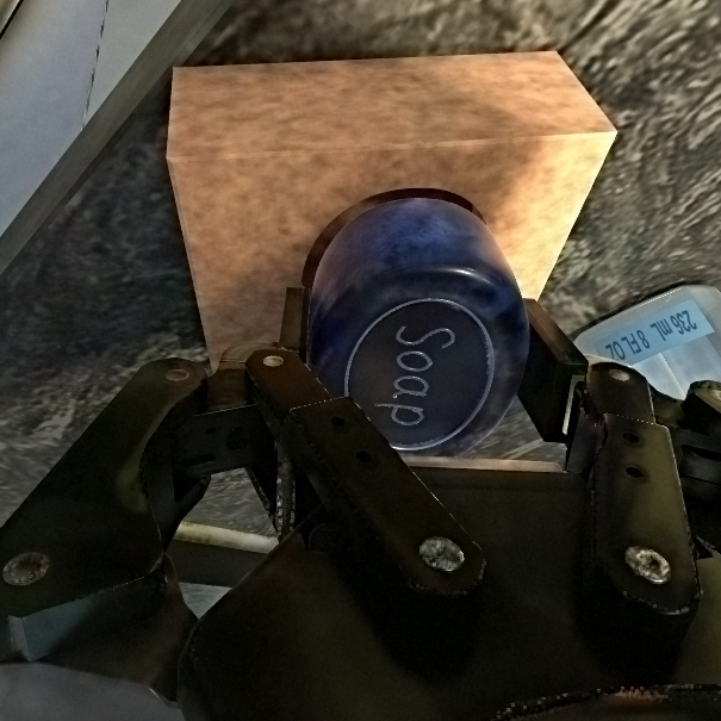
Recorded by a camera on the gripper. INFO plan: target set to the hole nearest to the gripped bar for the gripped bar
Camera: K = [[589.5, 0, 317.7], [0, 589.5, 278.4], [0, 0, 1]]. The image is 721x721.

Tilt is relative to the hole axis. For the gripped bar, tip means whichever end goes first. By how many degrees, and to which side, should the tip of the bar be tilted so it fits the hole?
3° to the left
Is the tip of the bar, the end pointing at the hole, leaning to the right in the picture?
Yes
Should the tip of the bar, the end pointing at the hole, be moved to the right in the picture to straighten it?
No
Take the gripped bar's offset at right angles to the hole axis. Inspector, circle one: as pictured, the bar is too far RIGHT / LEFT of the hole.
Right
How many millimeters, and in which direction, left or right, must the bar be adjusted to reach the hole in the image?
1 mm, left
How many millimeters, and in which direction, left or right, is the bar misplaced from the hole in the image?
1 mm, right
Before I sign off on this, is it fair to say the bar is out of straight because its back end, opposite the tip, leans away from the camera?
No
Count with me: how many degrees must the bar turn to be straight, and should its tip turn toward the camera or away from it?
14 degrees, toward the camera.
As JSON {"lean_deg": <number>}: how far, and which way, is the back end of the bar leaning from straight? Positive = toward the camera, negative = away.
{"lean_deg": 14}
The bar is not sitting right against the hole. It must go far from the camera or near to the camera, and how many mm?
Far from the camera, by 5 mm.
